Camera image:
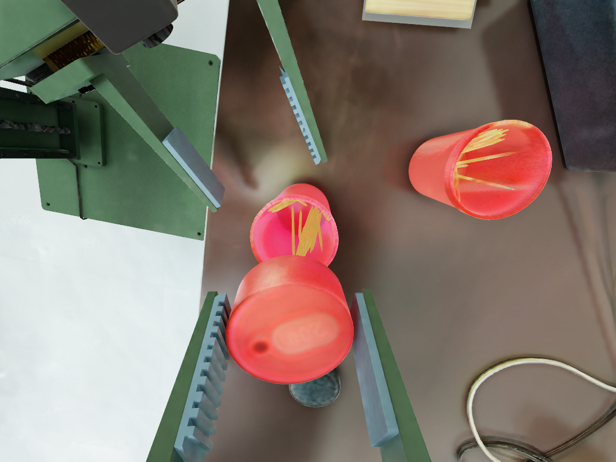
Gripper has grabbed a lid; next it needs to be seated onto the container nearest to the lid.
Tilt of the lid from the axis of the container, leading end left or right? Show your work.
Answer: Leading end at (290, 303)
20 mm back along its center line: (290, 334)
If it were straight, that would be at (285, 331)
The difference has a component of 5.5 px right
At about 2.49 px/mm, that's 5.5 / 2.49 = 2.2 mm
Its back end leans asin(2.2 / 20) = 6° that way, so its leading end points left
Final answer: left

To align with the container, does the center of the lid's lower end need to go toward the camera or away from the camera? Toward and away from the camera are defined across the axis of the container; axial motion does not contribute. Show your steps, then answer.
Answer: Leading end at (290, 303), container at (293, 240)
Gap along the axis ≈ 22.1 mm
Pushed straight on, it lands at (294, 280)
Its miss has a component of 39.2 px away from the camera
Scale that way ≈ 1.67 px/mm
Offset = 39.2 / 1.67 = 23.5 mm
Final answer: toward

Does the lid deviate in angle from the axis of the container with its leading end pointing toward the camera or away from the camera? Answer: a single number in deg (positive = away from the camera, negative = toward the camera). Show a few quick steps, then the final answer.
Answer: If it were straight, the lid would be seen about 34° from end-on
It's seen about 37° from end-on
Its back end leans 37 - 34 = 3° away from the camera, so its leading end points toward the camera
Final answer: -3

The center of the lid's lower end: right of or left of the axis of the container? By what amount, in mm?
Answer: 5.1 mm right
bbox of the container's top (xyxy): [250, 196, 338, 280]
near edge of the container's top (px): (303, 197)
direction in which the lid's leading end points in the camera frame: [-0.07, -0.35, 0.94]
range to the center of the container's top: 13.1 cm
